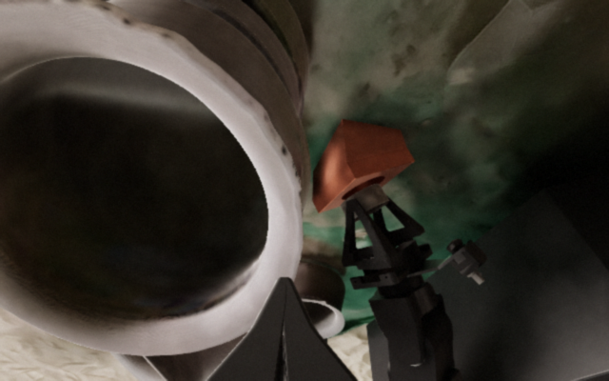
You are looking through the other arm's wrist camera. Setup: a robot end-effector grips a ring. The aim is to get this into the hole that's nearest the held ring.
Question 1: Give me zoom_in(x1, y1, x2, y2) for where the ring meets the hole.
zoom_in(300, 160, 410, 270)
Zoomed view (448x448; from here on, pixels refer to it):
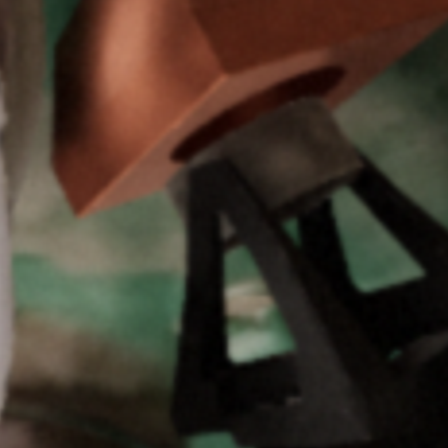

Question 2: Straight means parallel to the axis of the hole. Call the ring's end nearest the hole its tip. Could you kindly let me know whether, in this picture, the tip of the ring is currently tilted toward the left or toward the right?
The tip is tilted toward the left.
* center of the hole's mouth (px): (257, 116)
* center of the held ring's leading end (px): (242, 143)
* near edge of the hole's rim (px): (248, 96)
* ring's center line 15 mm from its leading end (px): (266, 184)
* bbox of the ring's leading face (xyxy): [163, 94, 321, 189]
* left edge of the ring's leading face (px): (164, 189)
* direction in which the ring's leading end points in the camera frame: [-0.46, -0.85, 0.26]
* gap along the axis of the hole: 6 mm
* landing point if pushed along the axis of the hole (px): (233, 128)
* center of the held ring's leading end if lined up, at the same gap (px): (265, 131)
